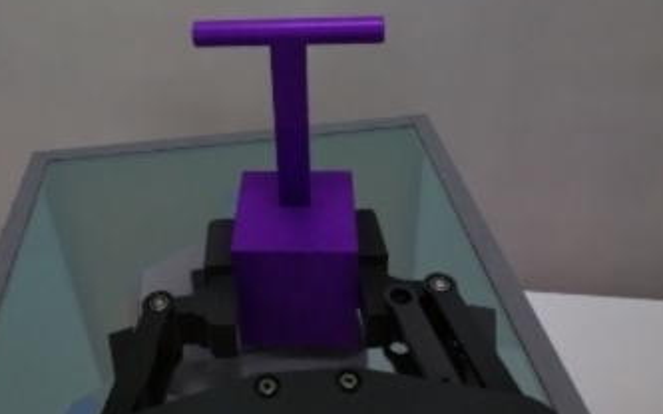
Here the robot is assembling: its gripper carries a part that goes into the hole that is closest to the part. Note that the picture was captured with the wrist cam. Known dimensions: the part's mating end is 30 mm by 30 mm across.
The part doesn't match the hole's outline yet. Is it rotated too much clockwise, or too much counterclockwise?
It's rotated too much clockwise.

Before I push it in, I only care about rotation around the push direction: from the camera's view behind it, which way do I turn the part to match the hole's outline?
Counterclockwise

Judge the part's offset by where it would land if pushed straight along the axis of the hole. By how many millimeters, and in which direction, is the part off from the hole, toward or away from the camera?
3.8 mm toward the camera

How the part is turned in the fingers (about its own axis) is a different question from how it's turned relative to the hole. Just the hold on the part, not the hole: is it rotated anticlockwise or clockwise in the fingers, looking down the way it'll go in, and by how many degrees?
Clockwise, 6°

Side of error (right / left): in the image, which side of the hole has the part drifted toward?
Right

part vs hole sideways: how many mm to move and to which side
15.4 mm, left
